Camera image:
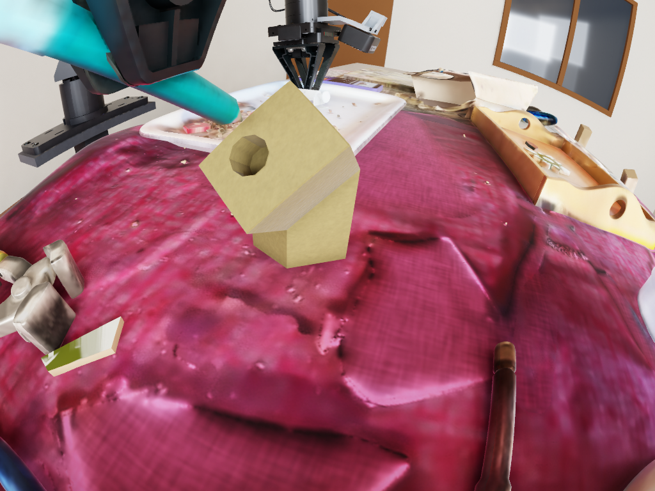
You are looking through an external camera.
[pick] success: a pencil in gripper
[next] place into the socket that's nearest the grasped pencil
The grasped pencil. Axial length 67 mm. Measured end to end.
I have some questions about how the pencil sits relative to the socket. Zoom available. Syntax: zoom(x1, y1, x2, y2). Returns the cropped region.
zoom(150, 50, 310, 210)
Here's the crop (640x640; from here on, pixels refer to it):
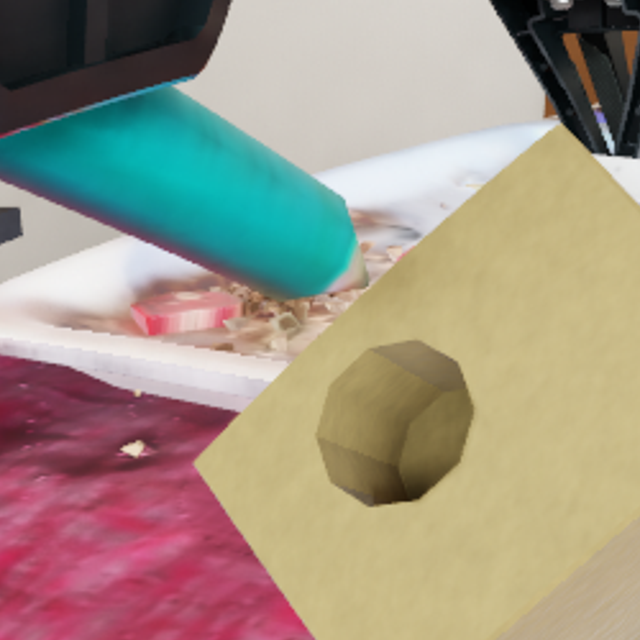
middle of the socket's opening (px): [392, 422]
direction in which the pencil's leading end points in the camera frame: [0.17, -0.14, 0.98]

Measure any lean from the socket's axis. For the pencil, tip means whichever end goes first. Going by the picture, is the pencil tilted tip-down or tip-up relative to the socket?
tip-up

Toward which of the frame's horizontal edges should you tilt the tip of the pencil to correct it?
Toward the bottom edge
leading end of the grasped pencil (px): [364, 282]
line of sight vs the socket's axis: 28.1°

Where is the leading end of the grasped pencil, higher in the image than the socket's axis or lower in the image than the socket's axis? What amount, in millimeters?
higher, 7 mm

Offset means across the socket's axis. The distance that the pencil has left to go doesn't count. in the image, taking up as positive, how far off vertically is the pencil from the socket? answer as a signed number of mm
+7 mm
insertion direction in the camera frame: [0.18, -0.08, 0.98]
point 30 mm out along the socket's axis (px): [140, 308]
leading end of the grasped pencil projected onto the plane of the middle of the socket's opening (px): [423, 322]

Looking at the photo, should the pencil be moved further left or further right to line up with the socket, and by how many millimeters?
Further left, 2 mm
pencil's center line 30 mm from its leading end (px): [70, 125]
